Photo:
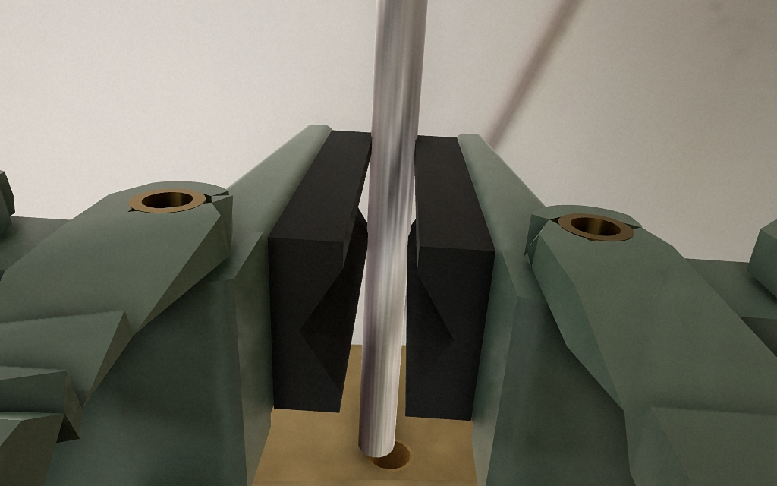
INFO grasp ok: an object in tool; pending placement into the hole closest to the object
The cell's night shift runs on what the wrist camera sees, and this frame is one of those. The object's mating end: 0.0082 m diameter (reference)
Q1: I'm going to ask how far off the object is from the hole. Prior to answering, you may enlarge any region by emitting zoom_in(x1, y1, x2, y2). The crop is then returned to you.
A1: zoom_in(270, 300, 450, 480)
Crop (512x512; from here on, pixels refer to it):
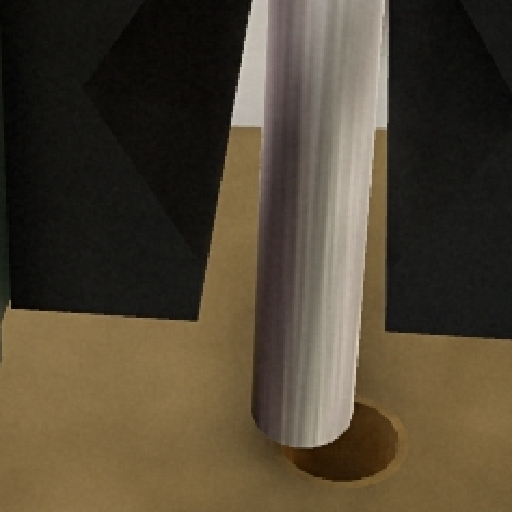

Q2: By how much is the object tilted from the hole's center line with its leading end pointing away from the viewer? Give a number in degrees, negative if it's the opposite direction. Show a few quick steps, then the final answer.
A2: If it were straight, the object would be seen about 51° from end-on
It's seen about 46° from end-on
Its tail end leans 51 - 46 = 5° toward the viewer, so its leading end points away from the viewer
So: 5

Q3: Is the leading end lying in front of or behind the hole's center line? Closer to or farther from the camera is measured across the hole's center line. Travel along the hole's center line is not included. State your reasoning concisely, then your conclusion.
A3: Leading end at [301, 412], hole at [339, 438]
Gap along the axis ≈ 0.9 mm
Pushed straight in, it lands at [301, 421]
Its miss has a component of 14.9 px away from the viewer
Scale that way ≈ 8.56 px/mm
Offset = 14.9 / 8.56 = 1.7 mm
So: Behind

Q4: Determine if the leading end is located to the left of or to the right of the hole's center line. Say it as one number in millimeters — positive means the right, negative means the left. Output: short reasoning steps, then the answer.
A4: Leading end at [301, 412], hole at [339, 438]
Gap along the axis ≈ 0.9 mm
Pushed straight in, it lands at [301, 421]
Its miss has a component of 39.3 px to the left
Scale that way ≈ 12.55 px/mm
Offset = 39.3 / 12.55 = 3.1 mm
So: -3.1
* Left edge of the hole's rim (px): [279, 435]
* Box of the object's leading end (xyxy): [250, 376, 352, 451]
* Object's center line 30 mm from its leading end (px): [320, 94]
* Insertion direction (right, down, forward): [-0.05, 0.94, 0.33]
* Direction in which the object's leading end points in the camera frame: [-0.05, 0.91, 0.40]
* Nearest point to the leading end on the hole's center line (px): [339, 429]
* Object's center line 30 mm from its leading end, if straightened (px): [319, 77]
